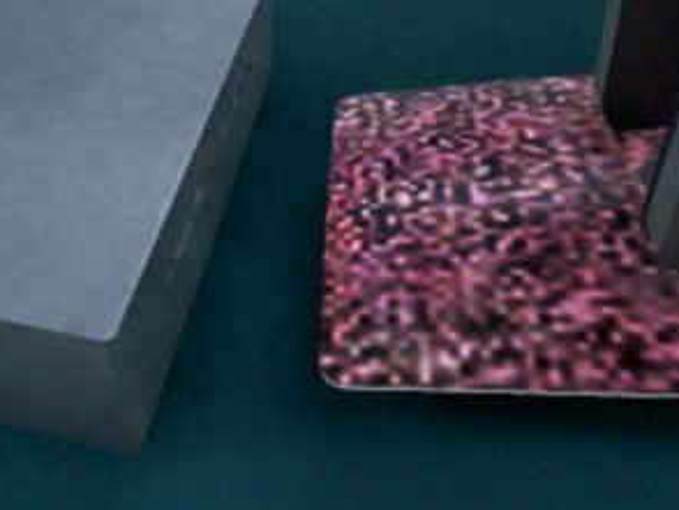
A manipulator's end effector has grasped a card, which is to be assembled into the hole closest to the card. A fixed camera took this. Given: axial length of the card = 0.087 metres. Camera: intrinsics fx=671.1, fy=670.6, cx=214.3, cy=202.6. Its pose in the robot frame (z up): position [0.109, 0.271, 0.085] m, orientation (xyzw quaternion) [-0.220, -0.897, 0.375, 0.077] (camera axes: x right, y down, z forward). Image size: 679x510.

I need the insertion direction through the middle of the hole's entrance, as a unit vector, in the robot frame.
[0.75, -0.66, 0.00]
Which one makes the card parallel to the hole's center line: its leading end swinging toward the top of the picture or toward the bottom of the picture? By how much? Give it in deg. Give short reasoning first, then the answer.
Leading end at (328, 207)
30 mm back along its center line: (558, 197)
If it were straight, that would be at (551, 243)
The difference has a component of 46.3 px toward the top of the picture
At about 7.52 px/mm, that's 46.3 / 7.52 = 6.2 mm
Its tail end leans asin(6.2 / 30) = 12° that way, so its leading end points toward the bottom of the picture
Final answer: up, 12°
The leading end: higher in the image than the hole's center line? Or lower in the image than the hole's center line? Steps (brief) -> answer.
Leading end at (328, 207), hole at (220, 141)
Gap along the axis ≈ 17.9 mm
Pushed straight in, it lands at (208, 188)
Its miss has a component of 48.0 px toward the bottom of the picture
Scale that way ≈ 6.64 px/mm
Offset = 48.0 / 6.64 = 7.2 mm
Final answer: lower
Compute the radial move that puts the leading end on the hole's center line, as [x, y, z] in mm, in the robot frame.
[-4.8, -5.5, 3.1]
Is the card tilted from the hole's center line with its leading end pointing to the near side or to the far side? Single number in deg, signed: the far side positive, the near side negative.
4
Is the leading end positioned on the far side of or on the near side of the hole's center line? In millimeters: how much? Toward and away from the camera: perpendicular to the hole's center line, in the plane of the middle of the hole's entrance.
near side, 3.3 mm
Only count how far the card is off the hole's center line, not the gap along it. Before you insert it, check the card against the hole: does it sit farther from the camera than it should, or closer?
Closer
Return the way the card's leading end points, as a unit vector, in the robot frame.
[0.79, -0.58, -0.20]
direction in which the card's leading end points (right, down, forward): [-0.96, 0.05, 0.27]
